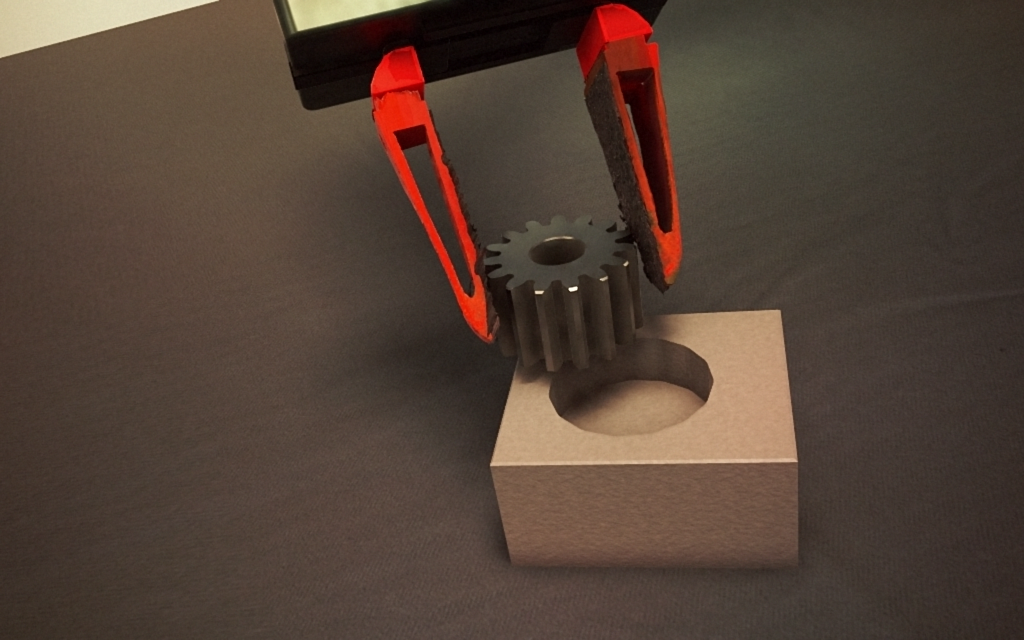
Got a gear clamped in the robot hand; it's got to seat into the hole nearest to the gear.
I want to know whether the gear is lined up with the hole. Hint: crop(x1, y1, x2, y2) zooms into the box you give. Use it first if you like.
crop(430, 80, 840, 490)
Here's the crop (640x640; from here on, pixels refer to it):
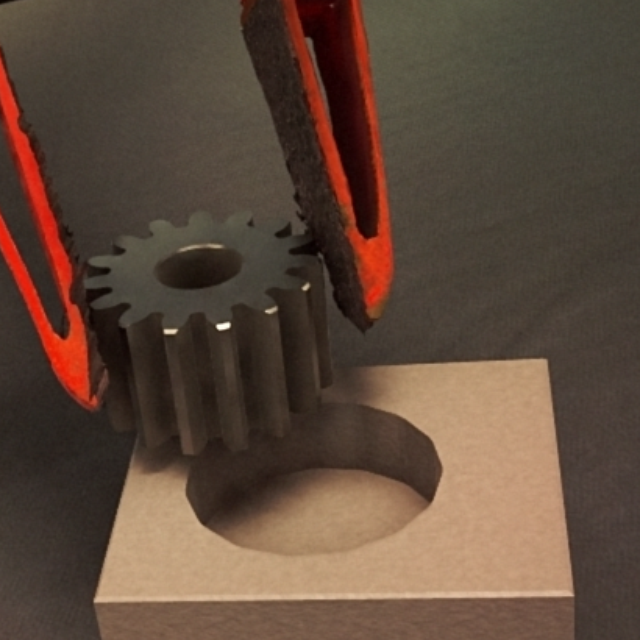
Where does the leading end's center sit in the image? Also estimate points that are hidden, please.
(216, 387)
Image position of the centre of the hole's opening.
(312, 473)
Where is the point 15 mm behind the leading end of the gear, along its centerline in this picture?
(206, 317)
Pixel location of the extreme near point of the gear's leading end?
(222, 455)
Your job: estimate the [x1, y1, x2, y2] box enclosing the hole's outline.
[185, 402, 442, 556]
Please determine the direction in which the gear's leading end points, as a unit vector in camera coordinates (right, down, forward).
[0.15, 0.83, 0.53]
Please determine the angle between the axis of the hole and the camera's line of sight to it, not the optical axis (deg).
53 degrees
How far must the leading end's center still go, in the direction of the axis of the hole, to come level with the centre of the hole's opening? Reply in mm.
6.3 mm
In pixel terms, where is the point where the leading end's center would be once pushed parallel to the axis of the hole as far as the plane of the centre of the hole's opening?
(220, 415)
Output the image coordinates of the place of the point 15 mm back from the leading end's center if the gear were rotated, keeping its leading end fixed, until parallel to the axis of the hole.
(205, 317)
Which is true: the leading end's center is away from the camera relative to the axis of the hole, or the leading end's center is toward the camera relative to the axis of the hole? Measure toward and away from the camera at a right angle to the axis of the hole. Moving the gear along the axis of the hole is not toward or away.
Away
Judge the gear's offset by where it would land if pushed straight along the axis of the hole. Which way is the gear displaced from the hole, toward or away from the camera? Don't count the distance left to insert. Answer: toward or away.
away
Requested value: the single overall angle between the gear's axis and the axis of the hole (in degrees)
0 degrees
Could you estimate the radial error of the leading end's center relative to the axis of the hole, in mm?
25.9 mm
